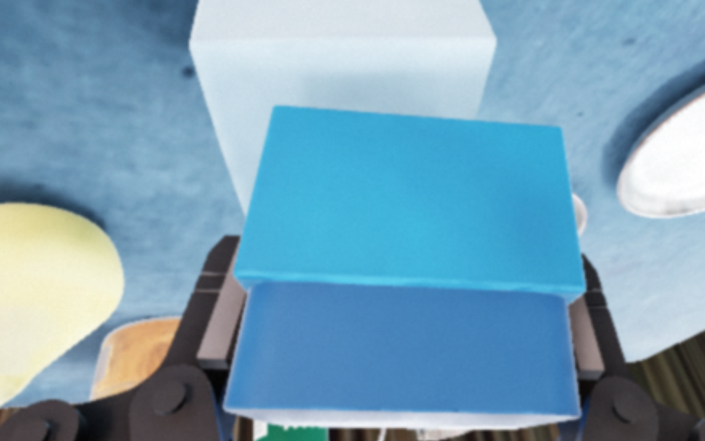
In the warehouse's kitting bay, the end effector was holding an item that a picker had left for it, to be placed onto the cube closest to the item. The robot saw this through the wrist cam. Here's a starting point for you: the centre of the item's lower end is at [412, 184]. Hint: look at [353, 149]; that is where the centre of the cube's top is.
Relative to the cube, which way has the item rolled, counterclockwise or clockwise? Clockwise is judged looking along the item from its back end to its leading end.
counterclockwise
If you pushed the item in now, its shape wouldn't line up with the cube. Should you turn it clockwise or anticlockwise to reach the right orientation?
Turn it clockwise.
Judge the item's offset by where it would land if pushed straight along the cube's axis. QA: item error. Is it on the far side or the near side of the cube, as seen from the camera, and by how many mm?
Far side, 4.1 mm
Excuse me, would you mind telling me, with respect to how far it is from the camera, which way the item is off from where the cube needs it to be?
Too far from the camera
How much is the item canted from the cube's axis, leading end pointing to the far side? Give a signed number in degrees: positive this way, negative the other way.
-7
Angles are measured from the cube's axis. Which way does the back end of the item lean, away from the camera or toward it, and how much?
Away from the camera, 7 degrees.
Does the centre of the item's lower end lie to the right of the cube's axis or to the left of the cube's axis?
right
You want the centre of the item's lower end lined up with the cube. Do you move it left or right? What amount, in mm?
14.2 mm left
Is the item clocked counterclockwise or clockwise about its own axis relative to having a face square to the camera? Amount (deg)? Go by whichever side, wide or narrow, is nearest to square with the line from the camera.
3° clockwise
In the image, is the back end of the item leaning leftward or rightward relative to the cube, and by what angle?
Leftward, 12°
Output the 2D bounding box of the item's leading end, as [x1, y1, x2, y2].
[271, 103, 564, 234]
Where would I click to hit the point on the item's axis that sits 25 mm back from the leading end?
[408, 276]
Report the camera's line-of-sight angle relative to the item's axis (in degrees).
62
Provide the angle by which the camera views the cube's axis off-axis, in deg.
50
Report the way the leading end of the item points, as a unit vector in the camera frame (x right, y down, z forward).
[0.01, -0.85, 0.53]
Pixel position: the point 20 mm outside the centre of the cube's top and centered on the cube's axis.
[359, 211]
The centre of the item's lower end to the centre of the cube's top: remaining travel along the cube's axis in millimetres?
11.7 mm
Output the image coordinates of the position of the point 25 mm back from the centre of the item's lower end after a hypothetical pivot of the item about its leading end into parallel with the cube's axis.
[429, 270]
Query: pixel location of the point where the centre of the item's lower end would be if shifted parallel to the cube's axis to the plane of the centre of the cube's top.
[405, 150]
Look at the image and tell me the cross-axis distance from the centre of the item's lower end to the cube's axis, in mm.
14.7
